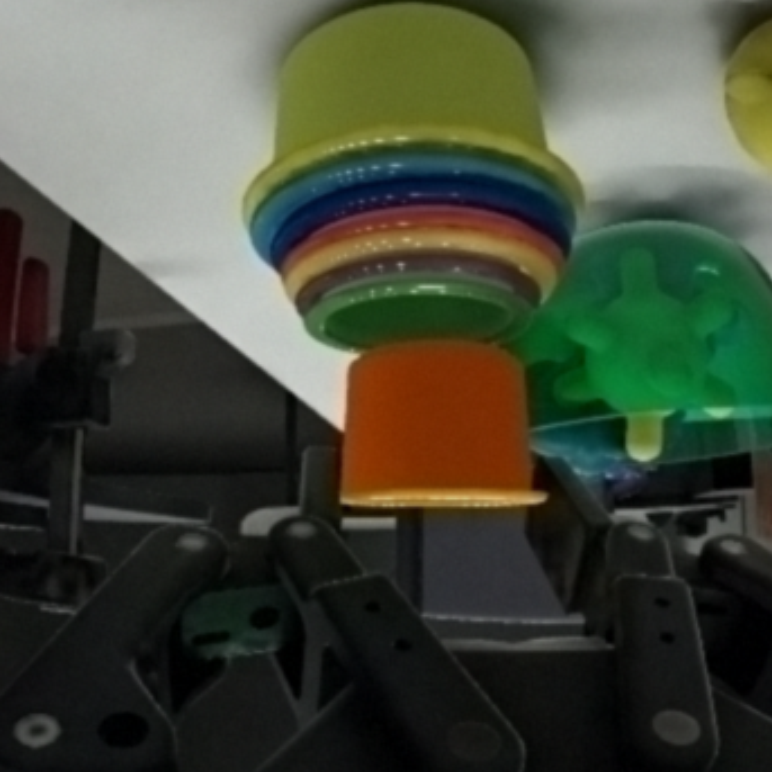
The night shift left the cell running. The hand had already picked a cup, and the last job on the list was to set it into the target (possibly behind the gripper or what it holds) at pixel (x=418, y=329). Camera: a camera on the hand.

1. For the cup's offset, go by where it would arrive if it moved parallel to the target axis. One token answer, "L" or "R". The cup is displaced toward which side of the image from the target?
R
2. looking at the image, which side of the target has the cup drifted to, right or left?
right
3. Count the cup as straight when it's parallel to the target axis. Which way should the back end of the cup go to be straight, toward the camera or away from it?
Toward the camera, by 2°.
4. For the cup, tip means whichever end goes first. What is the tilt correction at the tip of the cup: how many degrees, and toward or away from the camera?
2° away from the camera
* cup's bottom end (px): [435, 359]
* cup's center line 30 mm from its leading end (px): [436, 486]
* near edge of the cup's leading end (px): [435, 337]
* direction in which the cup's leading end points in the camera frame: [0.02, -0.98, 0.18]
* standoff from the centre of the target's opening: 7 mm
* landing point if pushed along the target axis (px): [434, 331]
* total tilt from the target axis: 2 degrees
